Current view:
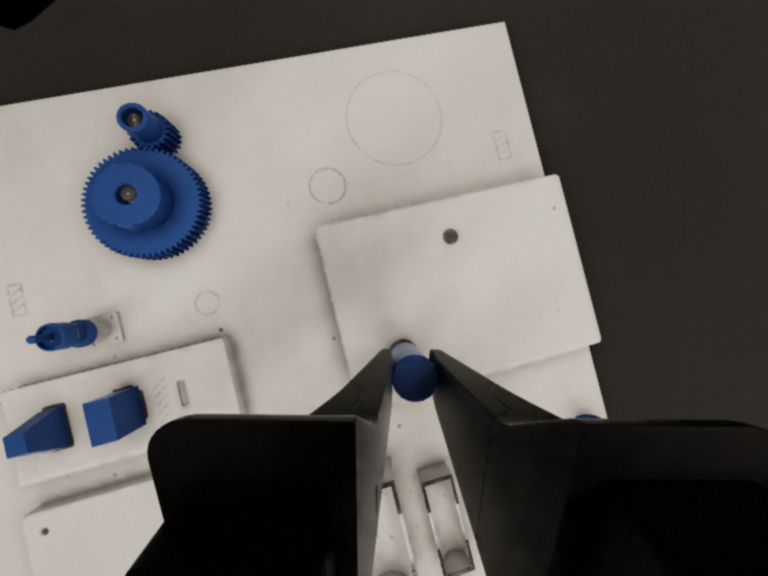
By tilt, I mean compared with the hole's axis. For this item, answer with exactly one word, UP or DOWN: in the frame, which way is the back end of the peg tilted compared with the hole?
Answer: UP

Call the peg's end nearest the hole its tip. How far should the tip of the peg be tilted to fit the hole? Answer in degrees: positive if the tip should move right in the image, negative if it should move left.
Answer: -5°

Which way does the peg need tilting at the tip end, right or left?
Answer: Left
